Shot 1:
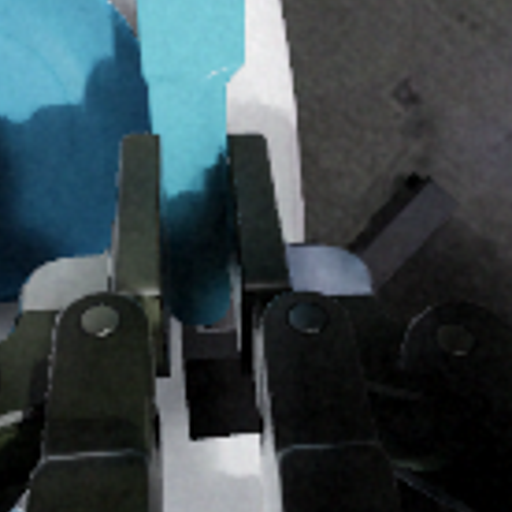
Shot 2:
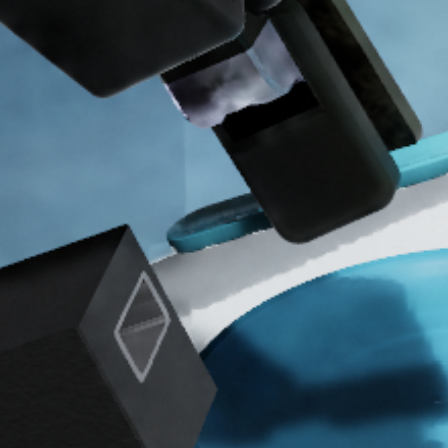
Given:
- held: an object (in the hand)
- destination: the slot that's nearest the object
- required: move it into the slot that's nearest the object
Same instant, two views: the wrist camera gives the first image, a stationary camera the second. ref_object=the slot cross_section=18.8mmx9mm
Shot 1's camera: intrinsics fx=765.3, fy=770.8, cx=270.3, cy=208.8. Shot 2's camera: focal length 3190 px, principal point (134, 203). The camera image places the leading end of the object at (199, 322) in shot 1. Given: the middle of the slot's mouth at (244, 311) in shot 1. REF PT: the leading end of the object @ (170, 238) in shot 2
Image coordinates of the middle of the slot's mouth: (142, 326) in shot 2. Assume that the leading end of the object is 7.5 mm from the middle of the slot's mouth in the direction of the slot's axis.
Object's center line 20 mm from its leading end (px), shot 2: (275, 205)
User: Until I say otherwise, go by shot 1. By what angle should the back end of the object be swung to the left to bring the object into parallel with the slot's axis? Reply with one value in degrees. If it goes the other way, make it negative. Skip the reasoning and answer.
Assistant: 1
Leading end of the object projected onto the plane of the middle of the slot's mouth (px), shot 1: (201, 347)
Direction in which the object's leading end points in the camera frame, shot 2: [-0.87, 0.27, 0.40]
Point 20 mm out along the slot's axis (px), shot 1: (242, 241)
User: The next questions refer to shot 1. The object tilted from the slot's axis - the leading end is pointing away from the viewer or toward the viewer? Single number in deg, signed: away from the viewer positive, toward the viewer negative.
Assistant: -2
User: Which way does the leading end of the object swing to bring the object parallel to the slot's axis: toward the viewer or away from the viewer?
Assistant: Away
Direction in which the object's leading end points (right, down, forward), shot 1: [-0.01, 0.81, 0.59]
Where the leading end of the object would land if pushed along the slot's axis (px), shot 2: (131, 251)
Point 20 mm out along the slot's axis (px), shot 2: (247, 291)
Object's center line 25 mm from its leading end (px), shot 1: (194, 224)
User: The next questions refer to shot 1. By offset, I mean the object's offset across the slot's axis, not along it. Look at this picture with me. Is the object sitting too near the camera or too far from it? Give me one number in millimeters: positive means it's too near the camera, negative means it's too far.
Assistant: +9.9 mm
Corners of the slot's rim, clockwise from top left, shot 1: (200, 300), (283, 293), (289, 321), (203, 329)
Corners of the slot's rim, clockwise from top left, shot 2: (143, 277), (167, 320), (141, 376), (117, 332)
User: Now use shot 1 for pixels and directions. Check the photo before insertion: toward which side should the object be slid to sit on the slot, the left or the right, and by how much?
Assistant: The right, 9.6 mm
